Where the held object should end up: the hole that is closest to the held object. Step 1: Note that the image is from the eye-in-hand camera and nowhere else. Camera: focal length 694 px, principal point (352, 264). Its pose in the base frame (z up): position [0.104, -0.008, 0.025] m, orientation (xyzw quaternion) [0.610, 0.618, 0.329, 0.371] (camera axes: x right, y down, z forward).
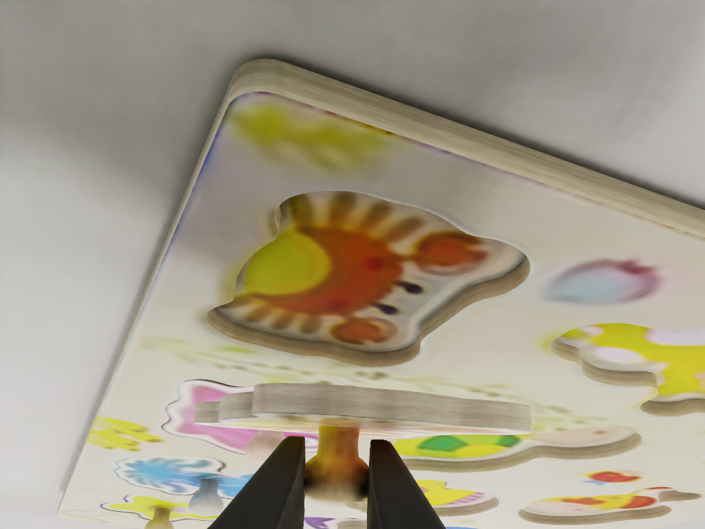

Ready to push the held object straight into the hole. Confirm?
No. Tilt the held object's back end 14.6° toward the viewer, pivoting on its leading end. Shift the held object 0.0018 m toward the viewer. Then slide it straight in.
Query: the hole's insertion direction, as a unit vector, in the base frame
[0.00, 0.00, -1.00]
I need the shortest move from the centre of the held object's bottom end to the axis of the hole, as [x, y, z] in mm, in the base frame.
[-1.8, 0.4, 0.0]
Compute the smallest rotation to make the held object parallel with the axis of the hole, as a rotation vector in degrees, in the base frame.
[0, -15, 0]
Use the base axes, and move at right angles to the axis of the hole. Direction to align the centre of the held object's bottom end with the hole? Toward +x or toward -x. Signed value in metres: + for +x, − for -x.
-0.0018
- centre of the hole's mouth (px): (356, 298)
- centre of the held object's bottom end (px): (348, 405)
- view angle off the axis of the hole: 62.2°
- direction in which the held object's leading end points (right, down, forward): [0.05, -0.96, 0.28]
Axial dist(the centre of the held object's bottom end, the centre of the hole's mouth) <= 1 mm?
no
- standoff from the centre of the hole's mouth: 0.0195 m
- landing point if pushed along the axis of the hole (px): (354, 303)
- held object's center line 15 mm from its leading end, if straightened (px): (342, 497)
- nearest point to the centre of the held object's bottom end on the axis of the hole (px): (350, 402)
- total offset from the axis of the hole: 0.0019 m
